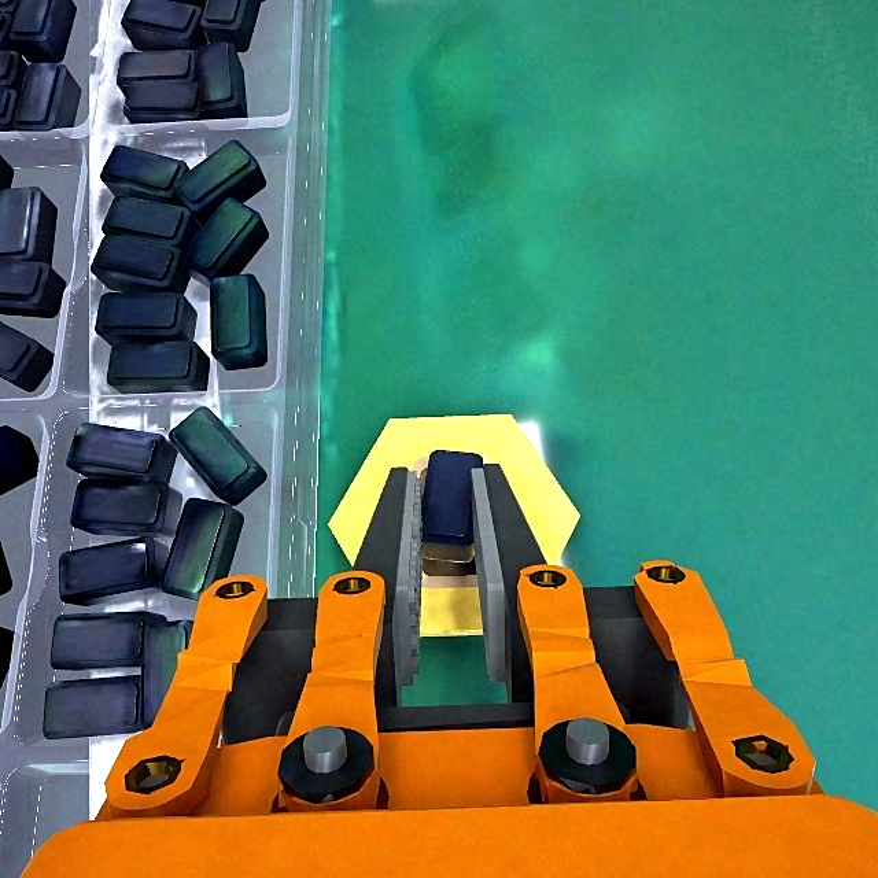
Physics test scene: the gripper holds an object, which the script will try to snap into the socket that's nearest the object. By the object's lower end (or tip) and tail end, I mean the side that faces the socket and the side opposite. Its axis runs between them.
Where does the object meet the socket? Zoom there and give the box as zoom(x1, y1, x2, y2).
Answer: zoom(340, 410, 540, 610)
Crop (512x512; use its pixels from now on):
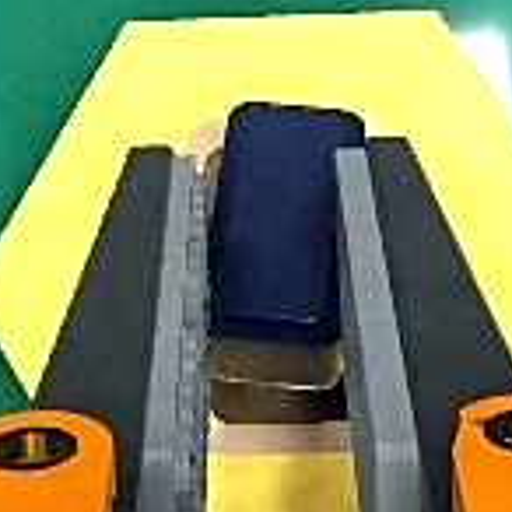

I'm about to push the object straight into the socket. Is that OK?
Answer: Not yet. Tilt the object's tail end 14° toward the bottom of the picture, pivoting on its lower end. Turn it 9° anticlockwise, as seen from its tail end. Then slide it straight in.

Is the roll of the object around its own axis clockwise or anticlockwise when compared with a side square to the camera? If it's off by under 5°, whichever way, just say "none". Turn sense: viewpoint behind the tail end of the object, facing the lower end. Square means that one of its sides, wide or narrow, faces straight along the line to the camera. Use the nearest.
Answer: Clockwise

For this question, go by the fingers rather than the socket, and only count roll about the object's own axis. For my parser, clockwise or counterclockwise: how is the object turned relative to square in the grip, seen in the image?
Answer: clockwise

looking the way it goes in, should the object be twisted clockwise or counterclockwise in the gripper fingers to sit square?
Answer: counterclockwise
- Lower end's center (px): [285, 267]
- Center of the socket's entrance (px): [289, 279]
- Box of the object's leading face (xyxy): [198, 149, 367, 394]
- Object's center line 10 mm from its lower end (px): [283, 223]

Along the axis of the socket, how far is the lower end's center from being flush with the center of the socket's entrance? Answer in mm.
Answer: Can't tell exactly from nearly end-on: probably 0 to 9 mm. A look from the side would help.
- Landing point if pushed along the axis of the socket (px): [286, 278]
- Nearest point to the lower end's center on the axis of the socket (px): [288, 268]
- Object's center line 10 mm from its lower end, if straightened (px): [283, 247]
